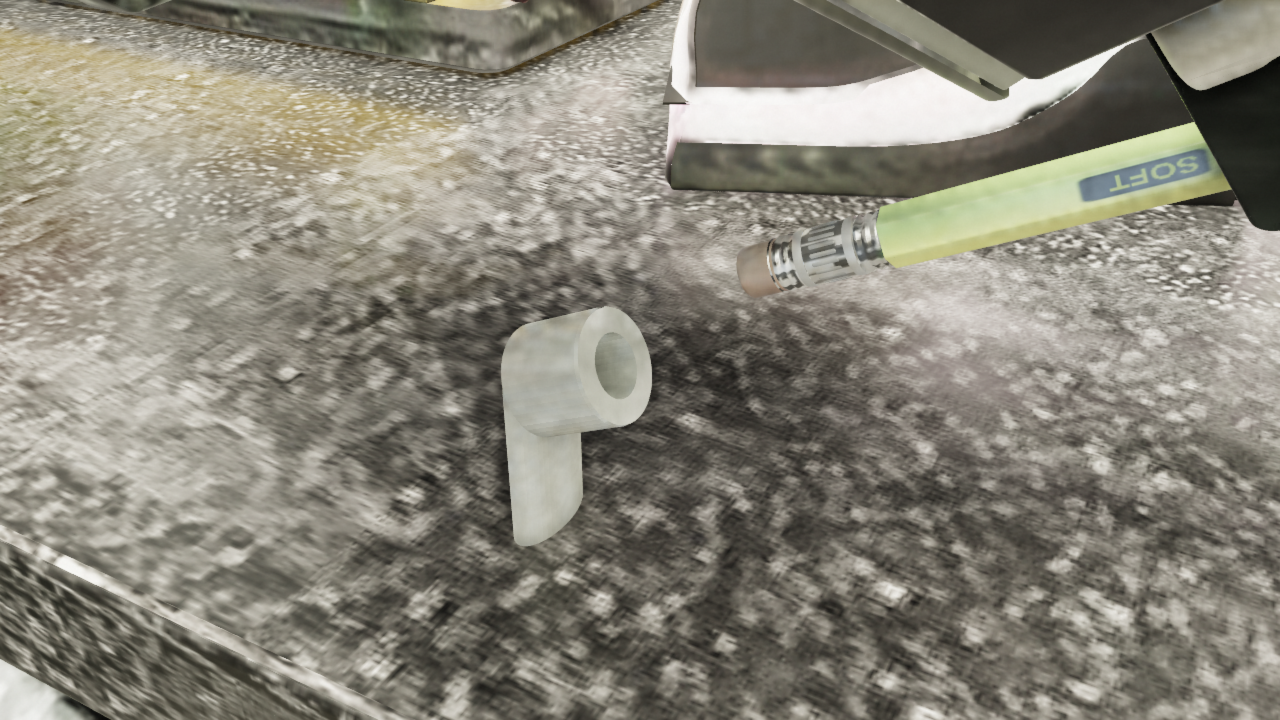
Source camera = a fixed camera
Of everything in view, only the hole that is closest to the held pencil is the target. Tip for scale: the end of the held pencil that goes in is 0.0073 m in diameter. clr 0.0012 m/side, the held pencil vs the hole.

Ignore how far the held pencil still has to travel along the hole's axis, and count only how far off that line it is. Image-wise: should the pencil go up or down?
Down
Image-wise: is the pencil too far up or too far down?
Too far up
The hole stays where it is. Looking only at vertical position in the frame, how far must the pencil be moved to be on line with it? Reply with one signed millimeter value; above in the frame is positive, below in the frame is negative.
-8.7 mm
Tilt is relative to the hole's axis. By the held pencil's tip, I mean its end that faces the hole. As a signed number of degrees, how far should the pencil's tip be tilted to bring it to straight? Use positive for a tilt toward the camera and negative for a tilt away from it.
-3°
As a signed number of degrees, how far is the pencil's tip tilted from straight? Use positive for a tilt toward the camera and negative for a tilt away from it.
+3°
